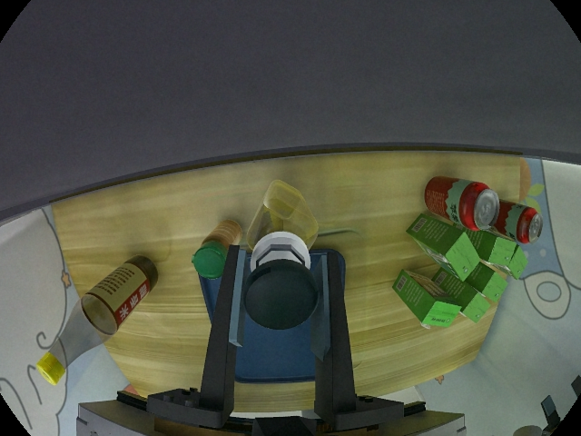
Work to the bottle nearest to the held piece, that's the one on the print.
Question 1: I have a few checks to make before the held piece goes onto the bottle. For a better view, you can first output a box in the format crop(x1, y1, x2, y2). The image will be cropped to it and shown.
crop(220, 220, 330, 330)
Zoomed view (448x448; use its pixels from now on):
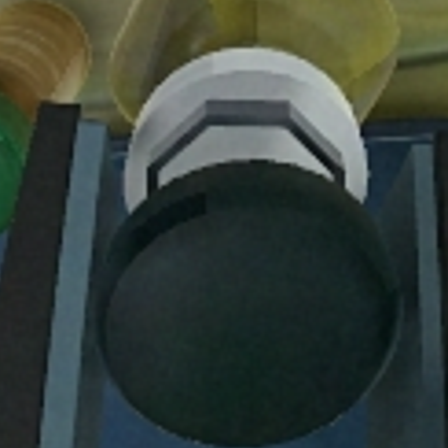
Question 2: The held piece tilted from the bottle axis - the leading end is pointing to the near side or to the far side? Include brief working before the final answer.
Leading end at (246, 294)
10 mm back along its center line: (248, 341)
If it were straight, that would be at (246, 348)
The difference has a component of 7.0 px to the near side
At about 8.08 px/mm, that's 7.0 / 8.08 = 0.9 mm
Its rear end leans asin(0.9 / 10) = 5° that way, so its leading end points to the far side
Answer: far side
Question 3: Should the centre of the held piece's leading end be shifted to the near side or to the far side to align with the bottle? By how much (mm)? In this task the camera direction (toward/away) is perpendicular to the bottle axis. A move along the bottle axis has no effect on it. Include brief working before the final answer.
Leading end at (246, 294), bottle at (245, 207)
Gap along the axis ≈ 20.5 mm
Pushed straight on, it lands at (246, 207)
Its miss has a component of 0.2 px to the far side
Scale that way ≈ 6.93 px/mm
Offset = 0.2 / 6.93 = 0.0 mm
Answer: 0.0 mm
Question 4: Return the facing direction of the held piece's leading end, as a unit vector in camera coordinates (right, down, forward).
[-0.06, -0.17, 0.98]
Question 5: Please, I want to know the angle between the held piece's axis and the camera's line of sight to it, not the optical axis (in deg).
28
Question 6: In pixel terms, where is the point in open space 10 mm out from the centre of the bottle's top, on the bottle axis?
(245, 246)
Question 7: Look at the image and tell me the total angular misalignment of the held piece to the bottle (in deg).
5
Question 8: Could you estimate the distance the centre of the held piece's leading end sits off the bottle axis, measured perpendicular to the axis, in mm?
0.0
